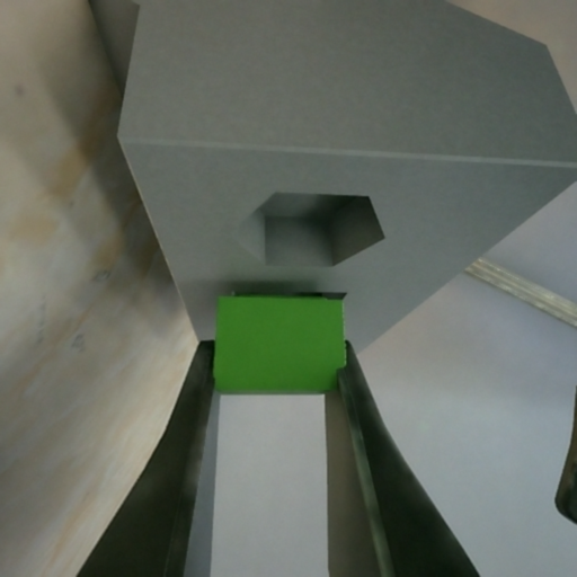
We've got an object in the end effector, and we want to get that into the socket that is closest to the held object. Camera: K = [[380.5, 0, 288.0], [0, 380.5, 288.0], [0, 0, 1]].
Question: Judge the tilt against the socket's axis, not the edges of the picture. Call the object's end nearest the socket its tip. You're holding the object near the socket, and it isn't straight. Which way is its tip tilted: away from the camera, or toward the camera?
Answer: toward
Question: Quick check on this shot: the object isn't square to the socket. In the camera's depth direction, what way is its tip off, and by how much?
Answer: Toward the camera, 5°
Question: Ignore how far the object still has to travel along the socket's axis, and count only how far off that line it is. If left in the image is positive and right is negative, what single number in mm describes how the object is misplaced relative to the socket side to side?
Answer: +3 mm
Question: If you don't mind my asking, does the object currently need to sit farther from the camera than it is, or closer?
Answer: farther
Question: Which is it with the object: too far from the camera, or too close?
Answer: Too close to the camera, 13 mm.
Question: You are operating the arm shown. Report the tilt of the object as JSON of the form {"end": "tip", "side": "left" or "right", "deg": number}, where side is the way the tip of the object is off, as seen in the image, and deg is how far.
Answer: {"end": "tip", "side": "right", "deg": 2}
